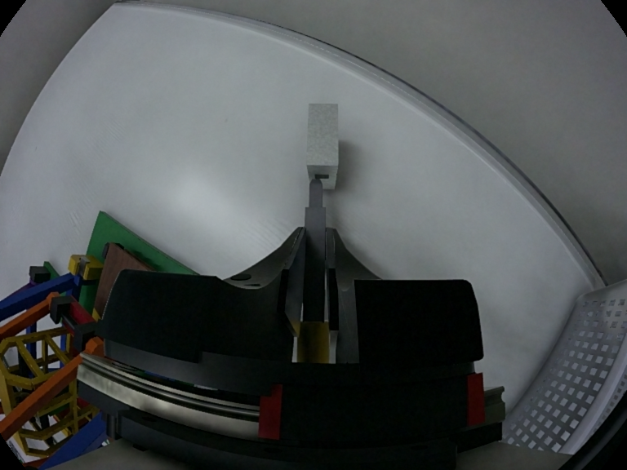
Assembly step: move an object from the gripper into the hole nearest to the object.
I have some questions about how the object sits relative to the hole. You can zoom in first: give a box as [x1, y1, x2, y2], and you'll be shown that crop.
[280, 160, 380, 260]
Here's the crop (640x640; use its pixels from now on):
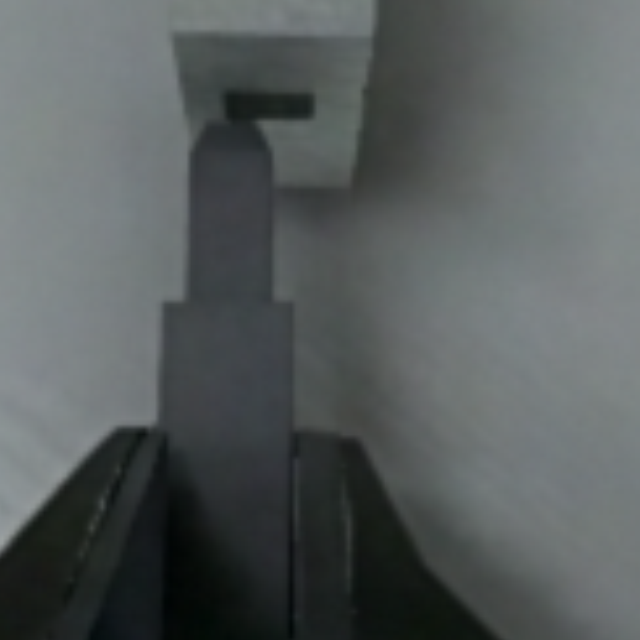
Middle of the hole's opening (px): (268, 106)
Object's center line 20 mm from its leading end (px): (230, 321)
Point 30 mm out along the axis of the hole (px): (260, 410)
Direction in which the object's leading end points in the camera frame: [0.02, -0.97, 0.24]
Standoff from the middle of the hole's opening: 1.8 mm
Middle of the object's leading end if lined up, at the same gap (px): (268, 123)
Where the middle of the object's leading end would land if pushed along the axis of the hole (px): (233, 114)
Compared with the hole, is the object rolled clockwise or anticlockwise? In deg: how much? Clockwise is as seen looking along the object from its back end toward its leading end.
Can't tell exactly from this view: somewhere between 23° clockwise and 7° anticlockwise. I'd look again from closer, or from another side.
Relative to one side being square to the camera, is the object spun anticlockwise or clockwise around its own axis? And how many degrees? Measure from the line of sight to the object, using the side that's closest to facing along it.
Unclear from this view: somewhere between 13° clockwise and 18° anticlockwise. A closer look or another angle would help.
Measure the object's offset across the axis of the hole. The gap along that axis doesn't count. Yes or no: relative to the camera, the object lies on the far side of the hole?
Yes
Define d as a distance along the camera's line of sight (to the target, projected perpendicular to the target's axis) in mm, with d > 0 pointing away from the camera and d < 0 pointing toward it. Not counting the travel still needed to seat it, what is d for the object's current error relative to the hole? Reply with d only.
3.0
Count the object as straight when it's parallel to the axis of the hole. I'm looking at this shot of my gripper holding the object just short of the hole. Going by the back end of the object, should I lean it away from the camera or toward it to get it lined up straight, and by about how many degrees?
Away from the camera, 9°
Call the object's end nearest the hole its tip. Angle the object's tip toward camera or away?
toward
